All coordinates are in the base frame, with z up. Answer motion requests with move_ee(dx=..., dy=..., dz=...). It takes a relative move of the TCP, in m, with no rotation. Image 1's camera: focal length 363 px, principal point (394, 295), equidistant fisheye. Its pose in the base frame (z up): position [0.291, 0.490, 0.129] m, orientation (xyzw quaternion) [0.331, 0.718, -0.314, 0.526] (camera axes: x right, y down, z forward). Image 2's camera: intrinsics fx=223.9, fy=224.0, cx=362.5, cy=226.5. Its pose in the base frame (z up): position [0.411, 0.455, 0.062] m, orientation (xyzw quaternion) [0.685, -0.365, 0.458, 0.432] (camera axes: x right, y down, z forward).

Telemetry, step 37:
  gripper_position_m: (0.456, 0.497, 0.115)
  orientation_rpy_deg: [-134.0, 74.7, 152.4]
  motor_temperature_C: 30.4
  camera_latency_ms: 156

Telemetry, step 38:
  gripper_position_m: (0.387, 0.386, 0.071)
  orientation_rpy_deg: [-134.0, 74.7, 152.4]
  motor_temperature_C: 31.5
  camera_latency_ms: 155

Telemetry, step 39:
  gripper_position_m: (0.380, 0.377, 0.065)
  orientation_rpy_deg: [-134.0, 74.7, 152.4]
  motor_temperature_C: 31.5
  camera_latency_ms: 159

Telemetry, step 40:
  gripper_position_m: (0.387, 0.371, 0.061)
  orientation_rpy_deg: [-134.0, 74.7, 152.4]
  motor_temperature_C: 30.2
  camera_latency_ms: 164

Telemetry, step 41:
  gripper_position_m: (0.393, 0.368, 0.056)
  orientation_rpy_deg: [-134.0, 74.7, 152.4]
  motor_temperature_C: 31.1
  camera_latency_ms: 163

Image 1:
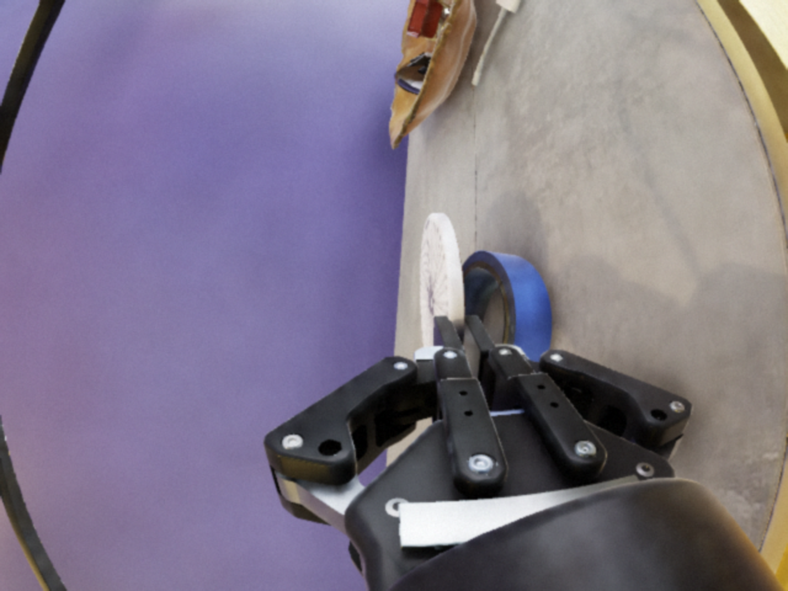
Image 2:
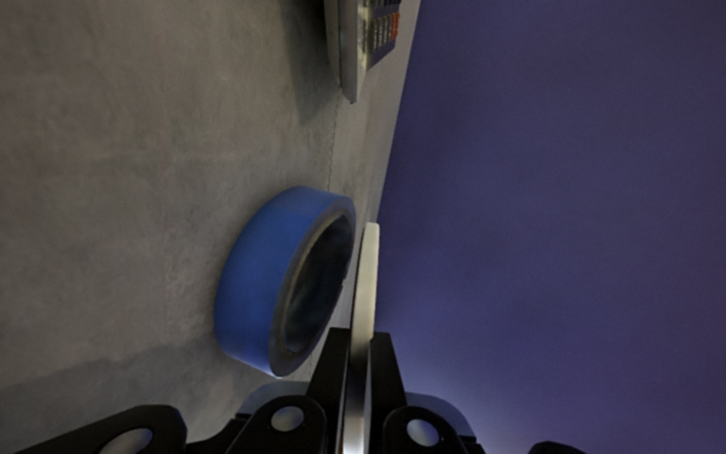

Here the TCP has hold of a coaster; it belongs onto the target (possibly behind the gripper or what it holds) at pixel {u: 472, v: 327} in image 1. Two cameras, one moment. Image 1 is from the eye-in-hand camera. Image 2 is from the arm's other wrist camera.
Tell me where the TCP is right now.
(0.393, 0.368, 0.056)
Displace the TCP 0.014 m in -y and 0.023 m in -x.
move_ee(dx=-0.023, dy=-0.014, dz=0.000)
